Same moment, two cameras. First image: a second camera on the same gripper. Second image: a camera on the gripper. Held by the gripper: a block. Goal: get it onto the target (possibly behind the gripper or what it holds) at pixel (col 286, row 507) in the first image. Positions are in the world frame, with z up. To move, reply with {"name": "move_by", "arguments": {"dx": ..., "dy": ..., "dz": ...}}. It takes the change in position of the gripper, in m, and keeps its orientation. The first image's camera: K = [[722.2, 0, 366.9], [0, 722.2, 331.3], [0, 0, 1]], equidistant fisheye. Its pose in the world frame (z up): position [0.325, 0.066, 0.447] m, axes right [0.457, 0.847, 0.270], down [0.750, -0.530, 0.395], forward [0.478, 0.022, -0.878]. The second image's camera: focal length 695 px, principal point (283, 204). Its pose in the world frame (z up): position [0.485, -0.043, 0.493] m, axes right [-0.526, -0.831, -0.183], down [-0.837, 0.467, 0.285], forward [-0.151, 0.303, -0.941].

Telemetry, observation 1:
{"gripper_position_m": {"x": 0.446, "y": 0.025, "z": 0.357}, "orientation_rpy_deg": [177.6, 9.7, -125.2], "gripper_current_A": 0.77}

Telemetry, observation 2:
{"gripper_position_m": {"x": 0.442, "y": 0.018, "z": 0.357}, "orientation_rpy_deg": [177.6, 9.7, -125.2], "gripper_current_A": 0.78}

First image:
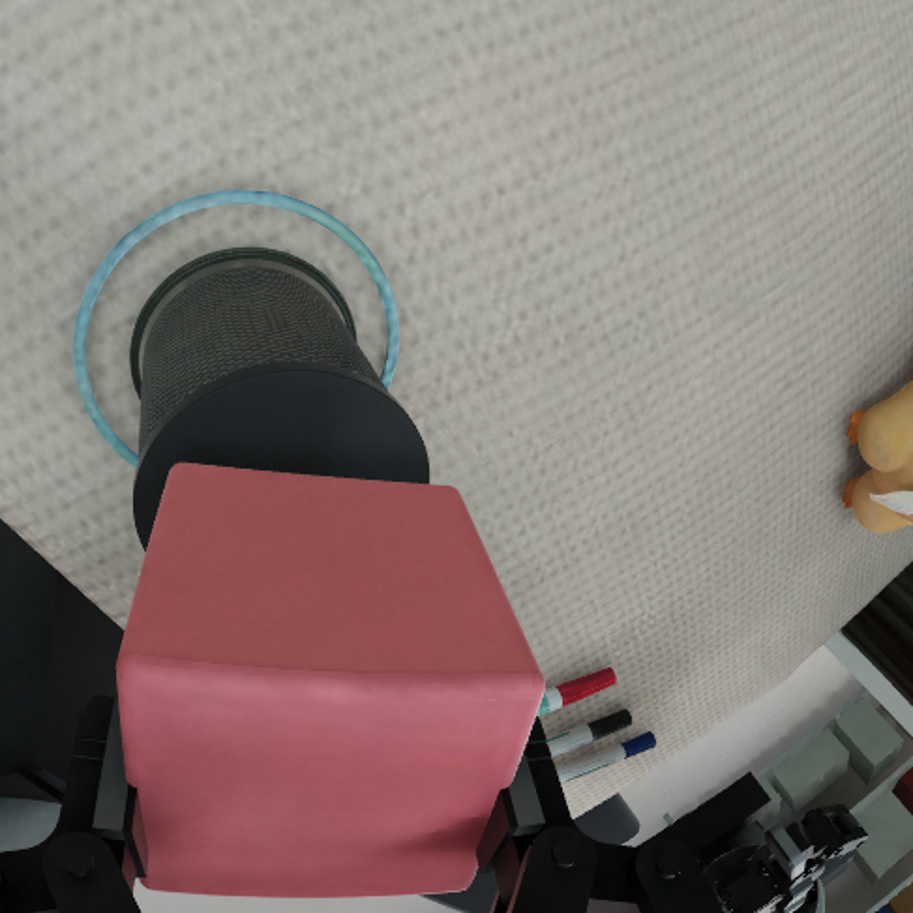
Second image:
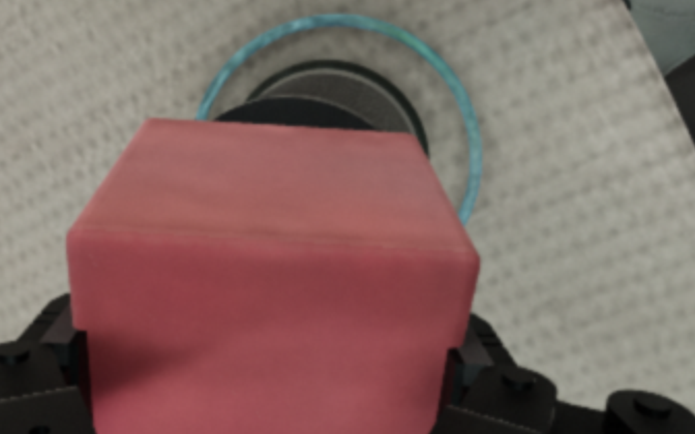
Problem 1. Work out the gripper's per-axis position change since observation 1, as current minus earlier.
{"x": -0.004, "y": -0.007, "z": 0.000}
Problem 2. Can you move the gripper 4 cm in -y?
{"name": "move_by", "arguments": {"dx": 0.000, "dy": -0.040, "dz": 0.000}}
